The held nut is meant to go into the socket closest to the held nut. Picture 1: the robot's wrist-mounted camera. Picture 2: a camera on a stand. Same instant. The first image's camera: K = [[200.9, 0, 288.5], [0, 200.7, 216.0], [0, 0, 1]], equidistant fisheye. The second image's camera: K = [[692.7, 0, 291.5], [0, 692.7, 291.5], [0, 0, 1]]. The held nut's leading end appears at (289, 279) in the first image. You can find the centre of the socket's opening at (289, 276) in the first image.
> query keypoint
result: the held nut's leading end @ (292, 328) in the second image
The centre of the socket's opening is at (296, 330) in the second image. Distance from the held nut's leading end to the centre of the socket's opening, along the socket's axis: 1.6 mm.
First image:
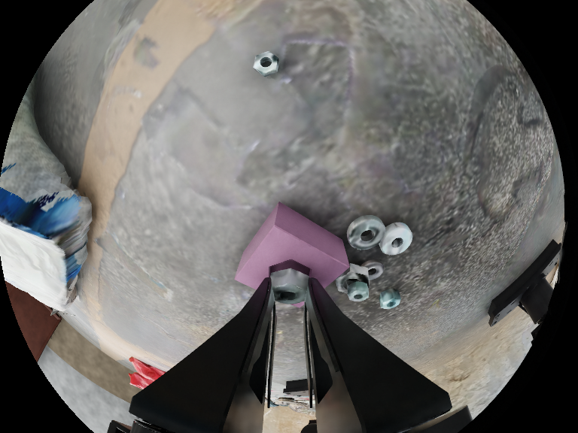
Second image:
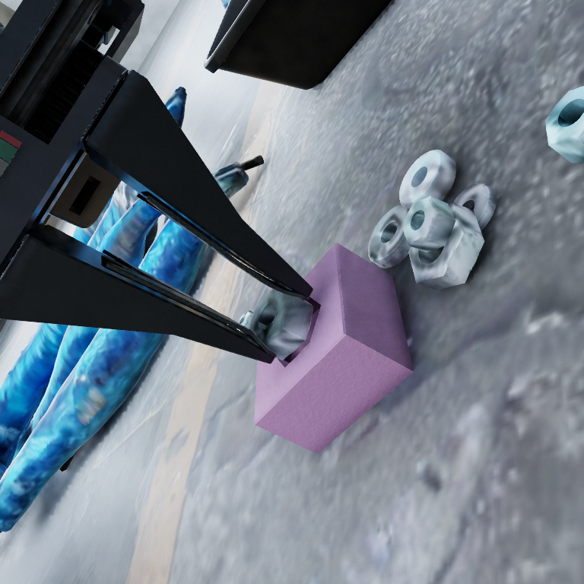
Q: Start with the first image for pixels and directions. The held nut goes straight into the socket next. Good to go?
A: Not yet. Swing the held nut's back end 8° nearer to the camera, pivoting on its leading end. Then push it straight in.
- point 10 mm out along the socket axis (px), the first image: (288, 291)
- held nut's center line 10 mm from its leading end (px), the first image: (288, 296)
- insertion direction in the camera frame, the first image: [0.04, -0.50, 0.86]
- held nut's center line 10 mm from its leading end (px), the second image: (267, 315)
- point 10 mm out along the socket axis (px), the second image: (270, 316)
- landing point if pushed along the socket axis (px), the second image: (297, 330)
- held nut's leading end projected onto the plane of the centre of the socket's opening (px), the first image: (289, 277)

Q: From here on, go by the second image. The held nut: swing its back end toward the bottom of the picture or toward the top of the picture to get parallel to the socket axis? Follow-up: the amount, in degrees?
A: up, 1°
